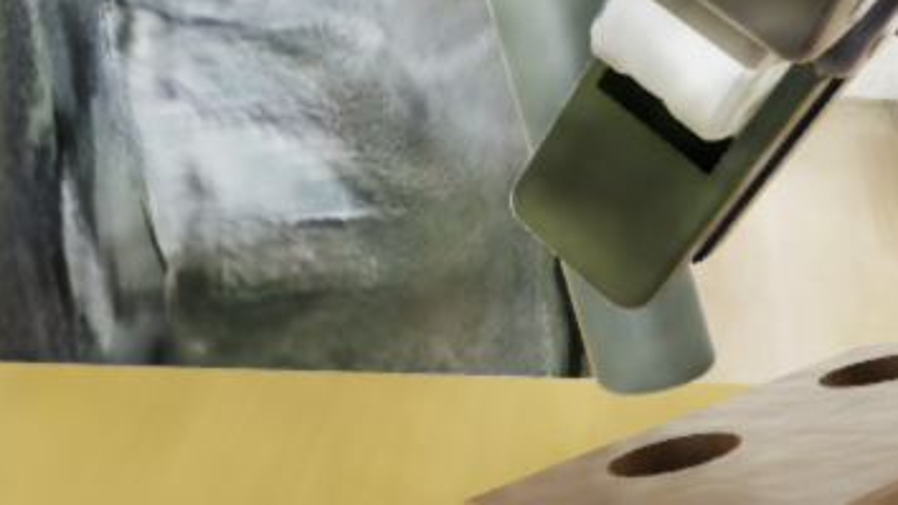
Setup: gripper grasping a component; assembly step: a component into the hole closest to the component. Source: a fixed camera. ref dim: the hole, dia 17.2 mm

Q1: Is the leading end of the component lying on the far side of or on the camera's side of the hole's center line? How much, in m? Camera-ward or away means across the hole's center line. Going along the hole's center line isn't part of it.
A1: Far side, 0.002 m
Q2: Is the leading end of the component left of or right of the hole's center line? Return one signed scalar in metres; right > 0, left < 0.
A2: 0.001
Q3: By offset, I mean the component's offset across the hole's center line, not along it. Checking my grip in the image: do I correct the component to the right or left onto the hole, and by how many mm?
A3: Left, 1 mm
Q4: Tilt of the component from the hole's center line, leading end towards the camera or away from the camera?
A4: Away
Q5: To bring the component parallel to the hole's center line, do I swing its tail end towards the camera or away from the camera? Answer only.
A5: Away
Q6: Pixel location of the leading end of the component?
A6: (658, 378)
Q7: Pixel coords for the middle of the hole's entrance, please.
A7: (673, 454)
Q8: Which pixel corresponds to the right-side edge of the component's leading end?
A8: (719, 364)
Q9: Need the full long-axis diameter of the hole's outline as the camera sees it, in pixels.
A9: 137 px
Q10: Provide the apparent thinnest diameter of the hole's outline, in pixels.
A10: 32 px
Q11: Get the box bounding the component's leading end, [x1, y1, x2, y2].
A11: [600, 358, 719, 400]
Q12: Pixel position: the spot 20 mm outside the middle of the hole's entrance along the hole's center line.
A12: (627, 301)
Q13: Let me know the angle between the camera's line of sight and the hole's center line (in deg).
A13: 77°
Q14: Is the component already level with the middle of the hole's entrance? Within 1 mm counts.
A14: No
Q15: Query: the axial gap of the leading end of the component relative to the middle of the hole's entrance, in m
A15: 0.009 m
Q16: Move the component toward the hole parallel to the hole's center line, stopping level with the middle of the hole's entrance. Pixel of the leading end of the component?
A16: (679, 449)
